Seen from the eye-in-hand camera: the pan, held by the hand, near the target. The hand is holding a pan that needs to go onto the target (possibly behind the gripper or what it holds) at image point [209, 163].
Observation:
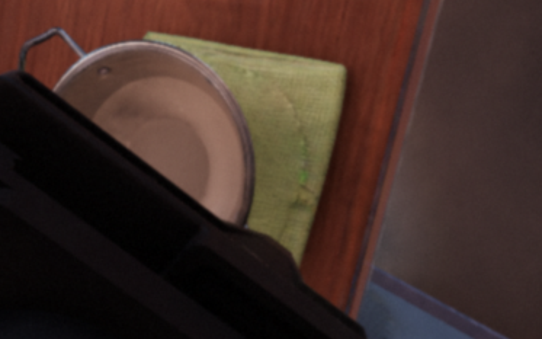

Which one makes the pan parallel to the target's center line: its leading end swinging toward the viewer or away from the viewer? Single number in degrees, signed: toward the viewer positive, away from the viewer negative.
1
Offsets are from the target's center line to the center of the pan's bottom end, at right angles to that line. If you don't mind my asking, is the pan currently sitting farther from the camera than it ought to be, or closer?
farther
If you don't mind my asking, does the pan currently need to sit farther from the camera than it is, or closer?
closer
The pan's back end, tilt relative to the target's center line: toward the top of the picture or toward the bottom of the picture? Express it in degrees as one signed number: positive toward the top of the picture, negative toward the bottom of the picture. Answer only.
0
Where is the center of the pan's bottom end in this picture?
(167, 166)
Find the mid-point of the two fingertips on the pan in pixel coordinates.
(240, 281)
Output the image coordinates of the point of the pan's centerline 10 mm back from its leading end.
(156, 167)
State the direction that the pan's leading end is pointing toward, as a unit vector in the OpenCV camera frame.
[0.42, -0.09, 0.90]
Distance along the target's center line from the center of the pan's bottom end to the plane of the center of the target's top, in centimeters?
3.00 cm
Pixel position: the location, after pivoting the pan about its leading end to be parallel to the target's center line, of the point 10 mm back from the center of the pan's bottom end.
(155, 167)
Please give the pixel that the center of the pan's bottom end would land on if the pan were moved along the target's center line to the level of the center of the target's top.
(196, 163)
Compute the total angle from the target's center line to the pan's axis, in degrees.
1°
